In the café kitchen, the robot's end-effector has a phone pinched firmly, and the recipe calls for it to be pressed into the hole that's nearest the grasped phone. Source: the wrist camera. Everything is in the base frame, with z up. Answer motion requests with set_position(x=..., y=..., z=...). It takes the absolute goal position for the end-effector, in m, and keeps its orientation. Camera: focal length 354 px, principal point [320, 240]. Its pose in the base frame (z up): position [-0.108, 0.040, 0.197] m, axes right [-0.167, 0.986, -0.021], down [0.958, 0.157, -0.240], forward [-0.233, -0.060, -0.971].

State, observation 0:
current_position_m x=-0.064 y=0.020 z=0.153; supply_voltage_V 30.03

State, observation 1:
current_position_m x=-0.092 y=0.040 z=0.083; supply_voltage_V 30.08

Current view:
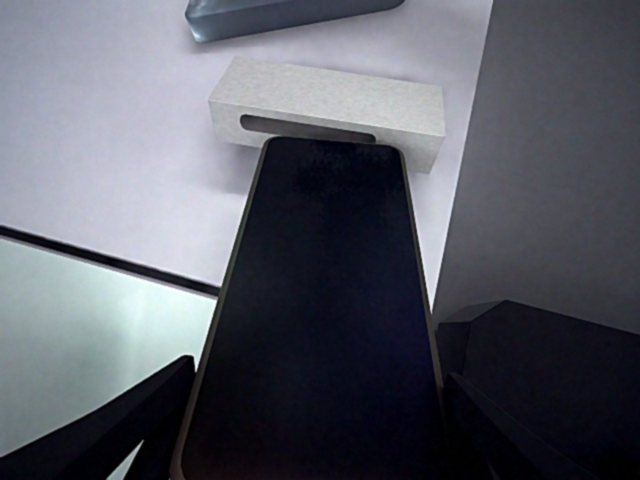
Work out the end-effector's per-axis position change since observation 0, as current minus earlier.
x=-0.028 y=0.020 z=-0.070

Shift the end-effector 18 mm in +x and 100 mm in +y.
set_position(x=-0.074, y=0.140, z=0.083)

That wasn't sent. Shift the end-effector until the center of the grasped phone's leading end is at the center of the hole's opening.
set_position(x=-0.099, y=0.023, z=0.079)
